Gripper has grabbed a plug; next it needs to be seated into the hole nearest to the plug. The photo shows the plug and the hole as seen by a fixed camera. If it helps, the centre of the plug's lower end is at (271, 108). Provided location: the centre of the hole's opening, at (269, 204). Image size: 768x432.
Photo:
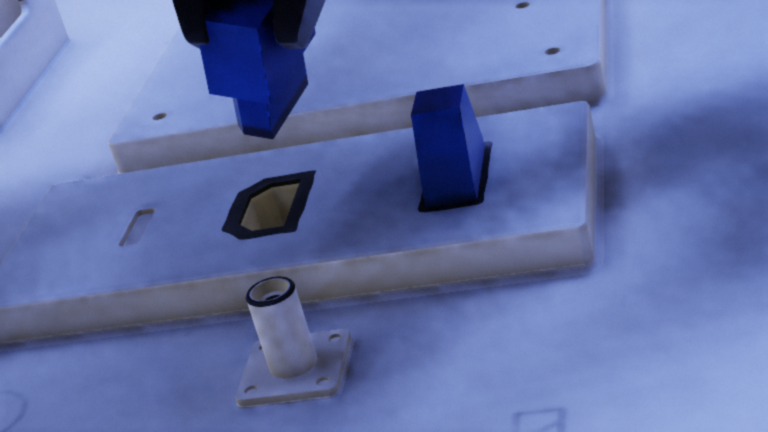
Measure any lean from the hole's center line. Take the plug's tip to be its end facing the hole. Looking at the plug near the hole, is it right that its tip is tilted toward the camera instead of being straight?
No
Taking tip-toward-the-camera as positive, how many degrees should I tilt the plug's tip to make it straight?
16 degrees
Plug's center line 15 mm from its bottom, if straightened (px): (249, 34)
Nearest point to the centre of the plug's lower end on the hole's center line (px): (240, 111)
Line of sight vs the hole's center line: 64 degrees
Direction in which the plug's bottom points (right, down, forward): [0.09, 0.73, 0.68]
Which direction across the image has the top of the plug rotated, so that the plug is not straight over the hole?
Right
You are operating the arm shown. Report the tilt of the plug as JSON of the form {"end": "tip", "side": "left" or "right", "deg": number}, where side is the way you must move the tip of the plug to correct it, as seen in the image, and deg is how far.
{"end": "tip", "side": "right", "deg": 5}
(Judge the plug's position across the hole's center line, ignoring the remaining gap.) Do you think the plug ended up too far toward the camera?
Yes
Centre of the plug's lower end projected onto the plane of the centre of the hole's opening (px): (300, 202)
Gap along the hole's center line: 20.4 mm
